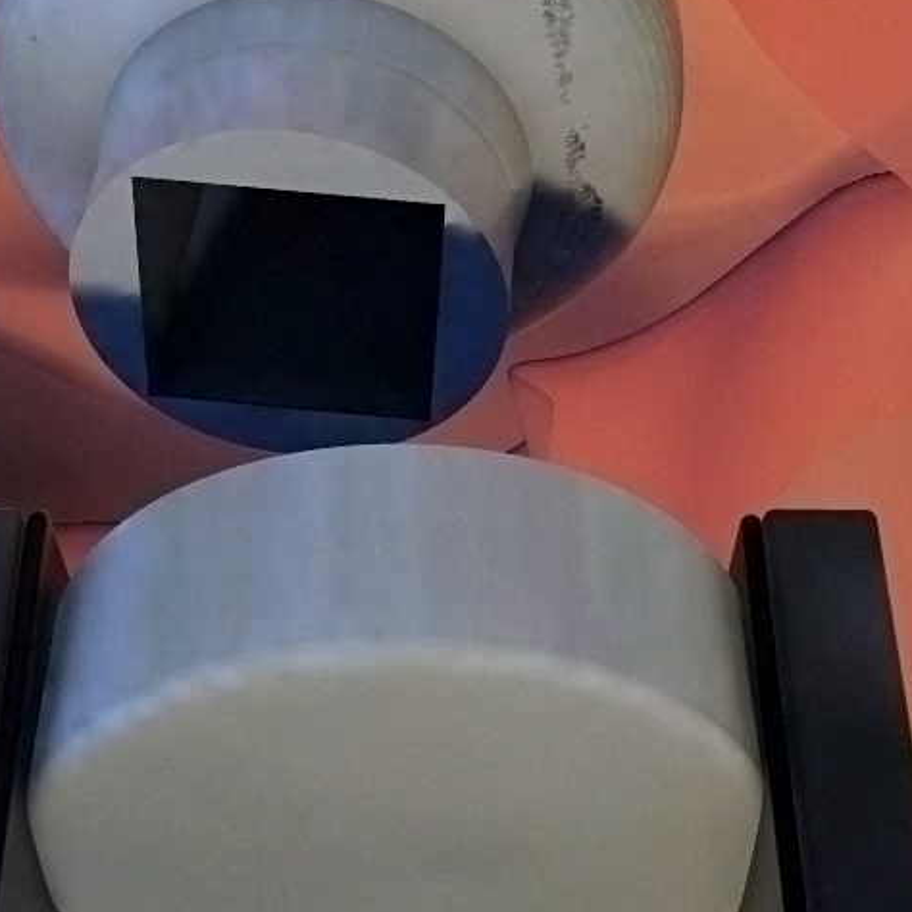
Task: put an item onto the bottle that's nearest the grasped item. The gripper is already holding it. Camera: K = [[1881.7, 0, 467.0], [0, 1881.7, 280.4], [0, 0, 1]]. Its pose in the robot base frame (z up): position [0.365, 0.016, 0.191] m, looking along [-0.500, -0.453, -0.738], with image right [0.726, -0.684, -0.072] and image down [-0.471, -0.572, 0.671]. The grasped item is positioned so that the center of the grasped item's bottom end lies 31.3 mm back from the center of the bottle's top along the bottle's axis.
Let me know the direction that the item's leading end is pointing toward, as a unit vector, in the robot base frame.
[-0.03, 0.09, -1.00]
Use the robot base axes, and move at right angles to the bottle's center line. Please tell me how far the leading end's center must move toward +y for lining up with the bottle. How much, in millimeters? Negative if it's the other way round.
6
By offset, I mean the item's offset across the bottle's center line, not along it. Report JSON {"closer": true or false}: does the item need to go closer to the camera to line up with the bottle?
{"closer": false}
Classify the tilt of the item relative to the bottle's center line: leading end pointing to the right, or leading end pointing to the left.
Left
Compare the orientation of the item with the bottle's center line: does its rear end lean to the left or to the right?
Right
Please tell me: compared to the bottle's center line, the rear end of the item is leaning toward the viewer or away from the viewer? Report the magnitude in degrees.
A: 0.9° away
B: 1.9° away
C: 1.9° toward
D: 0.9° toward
B
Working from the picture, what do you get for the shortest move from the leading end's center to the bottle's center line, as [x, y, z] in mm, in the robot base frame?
[-9.4, 6.4, 0.0]
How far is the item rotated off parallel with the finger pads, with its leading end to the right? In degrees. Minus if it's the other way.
0.0
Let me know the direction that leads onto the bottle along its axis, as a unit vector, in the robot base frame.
[0.00, 0.00, -1.00]
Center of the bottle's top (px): (288, 306)
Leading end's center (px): (402, 666)
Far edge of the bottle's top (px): (269, 453)
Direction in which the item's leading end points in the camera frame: [-0.01, -0.71, 0.71]
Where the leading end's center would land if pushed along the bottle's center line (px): (447, 295)
